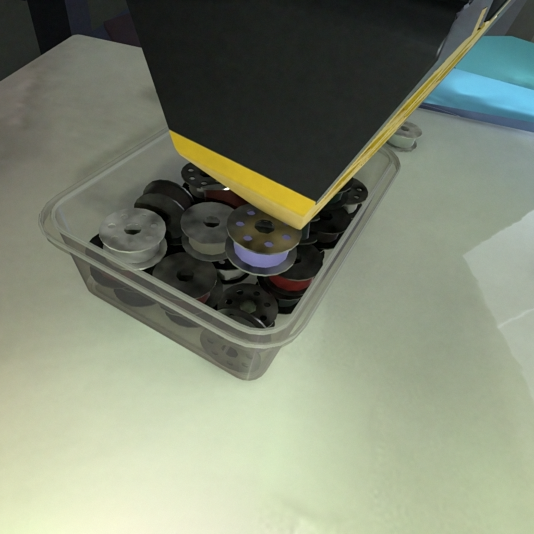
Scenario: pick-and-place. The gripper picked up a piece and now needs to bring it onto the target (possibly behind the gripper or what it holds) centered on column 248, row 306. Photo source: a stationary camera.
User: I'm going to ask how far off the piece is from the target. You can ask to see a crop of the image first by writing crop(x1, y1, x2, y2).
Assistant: crop(160, 180, 360, 380)
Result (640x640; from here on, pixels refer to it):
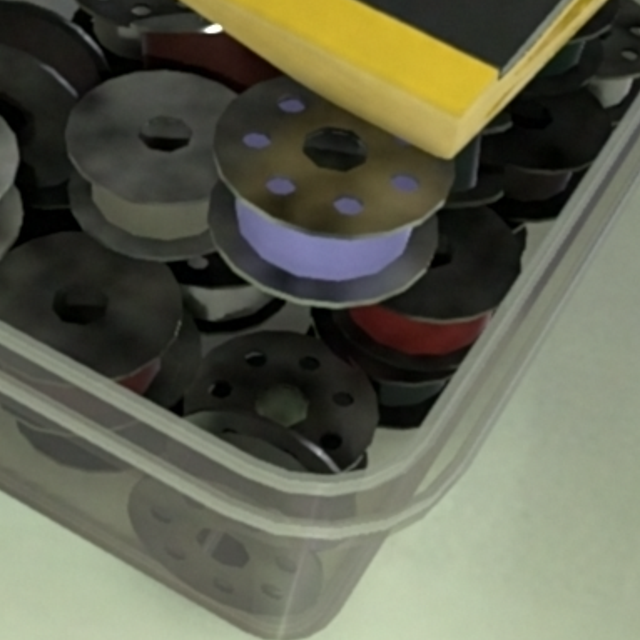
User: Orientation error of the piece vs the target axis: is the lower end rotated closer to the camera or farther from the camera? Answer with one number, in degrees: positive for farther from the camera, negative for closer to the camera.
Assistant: -1
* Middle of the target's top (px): [282, 404]
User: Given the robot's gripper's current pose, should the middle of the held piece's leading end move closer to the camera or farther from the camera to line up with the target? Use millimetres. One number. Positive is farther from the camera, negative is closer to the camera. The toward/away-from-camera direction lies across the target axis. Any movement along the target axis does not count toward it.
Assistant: 1.0
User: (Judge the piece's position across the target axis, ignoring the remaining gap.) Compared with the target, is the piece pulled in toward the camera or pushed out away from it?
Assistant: Pulled in
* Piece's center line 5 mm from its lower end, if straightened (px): [329, 181]
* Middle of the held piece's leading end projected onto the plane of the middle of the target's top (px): [292, 414]
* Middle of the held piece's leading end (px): [323, 221]
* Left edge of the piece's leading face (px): [208, 203]
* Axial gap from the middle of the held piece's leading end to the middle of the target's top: 29.2 mm
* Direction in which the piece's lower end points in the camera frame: [-0.13, 0.68, 0.72]
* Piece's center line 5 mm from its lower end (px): [330, 181]
